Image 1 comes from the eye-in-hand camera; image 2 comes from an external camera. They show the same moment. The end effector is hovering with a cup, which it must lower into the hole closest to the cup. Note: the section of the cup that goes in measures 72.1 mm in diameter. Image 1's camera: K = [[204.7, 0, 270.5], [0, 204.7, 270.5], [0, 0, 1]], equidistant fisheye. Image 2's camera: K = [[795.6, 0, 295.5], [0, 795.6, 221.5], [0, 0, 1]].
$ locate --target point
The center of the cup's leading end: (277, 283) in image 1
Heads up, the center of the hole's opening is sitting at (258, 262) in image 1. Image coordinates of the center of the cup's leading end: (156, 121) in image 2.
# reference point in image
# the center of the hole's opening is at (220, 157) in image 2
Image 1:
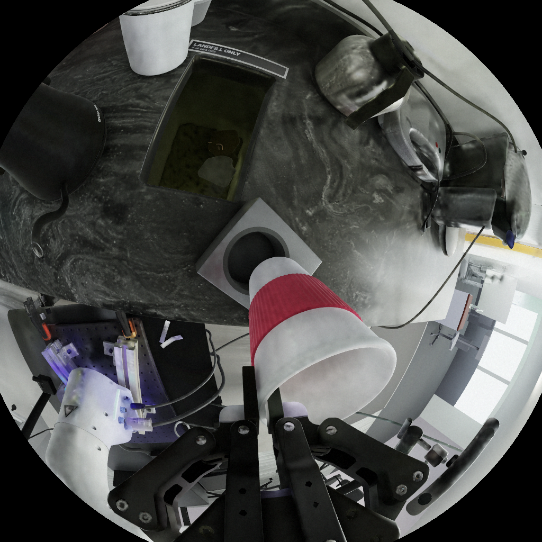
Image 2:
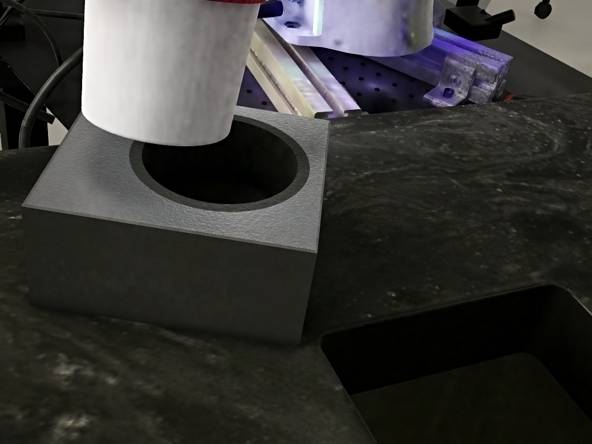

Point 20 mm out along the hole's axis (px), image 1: (263, 265)
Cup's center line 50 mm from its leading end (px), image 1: (287, 304)
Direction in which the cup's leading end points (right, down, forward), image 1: [-0.18, -0.37, 0.91]
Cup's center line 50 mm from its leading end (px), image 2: (171, 13)
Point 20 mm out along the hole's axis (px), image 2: (224, 120)
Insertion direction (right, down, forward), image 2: [-0.13, 0.79, 0.60]
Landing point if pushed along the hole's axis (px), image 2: (156, 141)
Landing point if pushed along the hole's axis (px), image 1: (273, 280)
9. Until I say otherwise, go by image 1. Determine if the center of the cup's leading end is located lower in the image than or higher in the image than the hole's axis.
Lower
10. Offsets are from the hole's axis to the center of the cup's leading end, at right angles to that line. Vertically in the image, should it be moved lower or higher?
Higher
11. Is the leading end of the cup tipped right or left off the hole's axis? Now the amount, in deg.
Right, 11.4°
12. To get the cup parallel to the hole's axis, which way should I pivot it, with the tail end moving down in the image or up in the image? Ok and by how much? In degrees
Up, 8.3°
